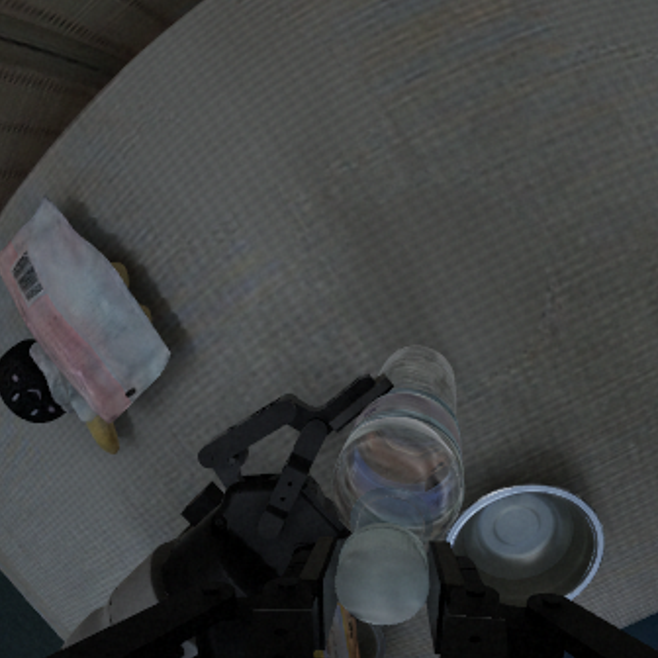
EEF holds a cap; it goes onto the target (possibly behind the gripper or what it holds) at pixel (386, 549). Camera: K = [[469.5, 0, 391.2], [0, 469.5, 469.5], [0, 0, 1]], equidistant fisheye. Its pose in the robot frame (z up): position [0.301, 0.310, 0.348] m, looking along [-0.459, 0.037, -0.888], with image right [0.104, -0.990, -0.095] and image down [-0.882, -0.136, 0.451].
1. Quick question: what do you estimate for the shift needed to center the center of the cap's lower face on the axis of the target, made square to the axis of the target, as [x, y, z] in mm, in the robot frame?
[2.1, -0.3, 0.0]

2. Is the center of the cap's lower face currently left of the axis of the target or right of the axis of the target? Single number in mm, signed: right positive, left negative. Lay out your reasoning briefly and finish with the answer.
Leading end at [383, 563], target at [386, 549]
Gap along the axis ≈ 5.2 mm
Pushed straight on, it lands at [385, 554]
Its miss has a component of 0.6 px left
Scale that way ≈ 2.87 px/mm
Offset = 0.6 / 2.87 = 0.2 mm
Final answer: -0.2

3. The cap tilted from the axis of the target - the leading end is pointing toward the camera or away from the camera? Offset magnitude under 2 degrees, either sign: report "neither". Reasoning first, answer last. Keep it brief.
If it were straight, the cap would be seen about 39° from end-on
It's seen about 29° from end-on
Its rear end leans 39 - 29 = 10° toward the camera, so its leading end points away from the camera
Final answer: Away

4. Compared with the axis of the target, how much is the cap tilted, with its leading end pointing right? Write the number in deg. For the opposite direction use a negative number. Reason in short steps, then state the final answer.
Leading end at [383, 563]
10 mm back along its center line: [382, 578]
If it were straight, that would be at [380, 582]
The difference has a component of 1.4 px right
At about 3.1 px/mm, that's 1.4 / 3.1 = 0.5 mm
Its rear end leans asin(0.5 / 10) = 3° that way, so its leading end points left
Final answer: -3

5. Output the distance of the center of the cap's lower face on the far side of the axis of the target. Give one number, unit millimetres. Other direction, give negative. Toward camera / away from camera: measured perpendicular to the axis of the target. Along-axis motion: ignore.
2.1

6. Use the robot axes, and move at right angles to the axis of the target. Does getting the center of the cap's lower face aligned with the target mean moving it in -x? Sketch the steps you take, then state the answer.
Move right ≈ 0.2 mm, along [-0.04, -1.00, 0.00]
Move away from the camera ≈ -2.1 mm, along [-1.00, 0.04, 0.00]
x: 0.2 × -0.04 + -2.1 × -1.0 = 2.1 mm
Final answer: No

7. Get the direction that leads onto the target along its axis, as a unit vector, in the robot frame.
[0.00, 0.00, -1.00]
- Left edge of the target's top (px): [350, 543]
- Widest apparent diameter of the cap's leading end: 89 px
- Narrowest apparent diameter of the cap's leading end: 78 px
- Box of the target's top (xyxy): [351, 519, 422, 577]
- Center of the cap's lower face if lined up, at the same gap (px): [384, 558]
